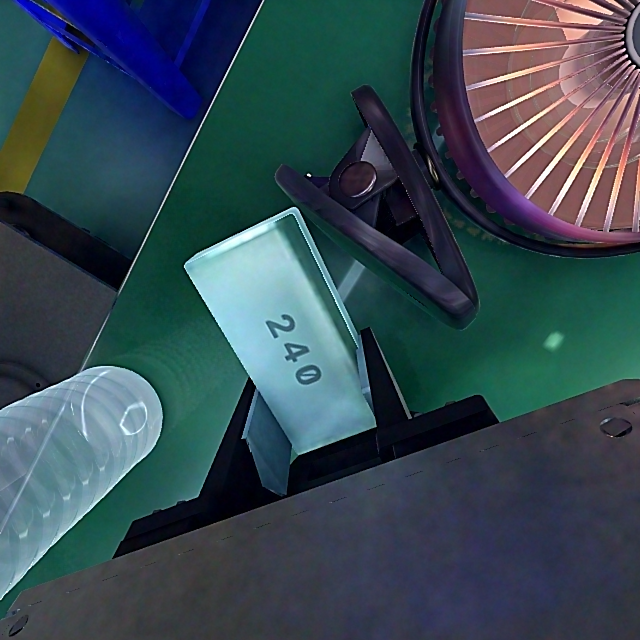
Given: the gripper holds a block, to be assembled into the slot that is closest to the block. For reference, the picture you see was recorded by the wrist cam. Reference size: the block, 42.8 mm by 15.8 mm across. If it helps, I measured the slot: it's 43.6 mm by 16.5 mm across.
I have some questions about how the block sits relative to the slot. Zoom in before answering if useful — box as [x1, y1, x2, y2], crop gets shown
[140, 220, 510, 590]
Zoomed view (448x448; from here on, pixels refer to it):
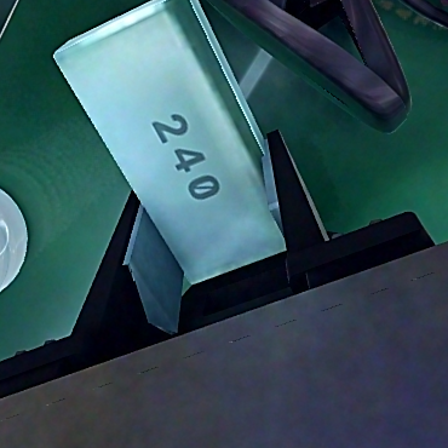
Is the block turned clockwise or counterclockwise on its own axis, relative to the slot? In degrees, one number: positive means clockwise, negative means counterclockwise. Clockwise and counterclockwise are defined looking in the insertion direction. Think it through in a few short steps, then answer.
Across its leading end, its midline runs from (192, 272) to (304, 231)
Matched to the slot, that would run from (192, 273) to (304, 230)
So it's rolled about 1° clockwise
Answer: 1
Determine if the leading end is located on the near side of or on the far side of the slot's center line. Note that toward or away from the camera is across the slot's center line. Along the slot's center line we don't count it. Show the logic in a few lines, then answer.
Leading end at (247, 252), slot at (262, 283)
Gap along the axis ≈ 11.4 mm
Pushed straight in, it lands at (260, 281)
Its miss has a component of 3.5 px to the far side
Scale that way ≈ 1.29 px/mm
Offset = 3.5 / 1.29 = 2.7 mm
Answer: Far side
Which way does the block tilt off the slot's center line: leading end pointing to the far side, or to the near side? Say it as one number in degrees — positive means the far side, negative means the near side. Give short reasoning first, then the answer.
If it were straight, the block would be seen about 68° from end-on
It's seen about 56° from end-on
Its rear end leans 68 - 56 = 12° to the near side, so its leading end points to the far side
Answer: 12
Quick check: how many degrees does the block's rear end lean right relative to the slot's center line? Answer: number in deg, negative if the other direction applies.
-4
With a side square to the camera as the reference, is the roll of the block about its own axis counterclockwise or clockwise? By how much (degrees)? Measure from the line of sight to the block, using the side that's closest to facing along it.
Clockwise, 15°
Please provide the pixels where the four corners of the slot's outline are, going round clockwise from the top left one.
(207, 292), (319, 252), (325, 274), (202, 317)
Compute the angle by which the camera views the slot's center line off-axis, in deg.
65°
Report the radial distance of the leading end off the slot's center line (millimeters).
2.8 mm
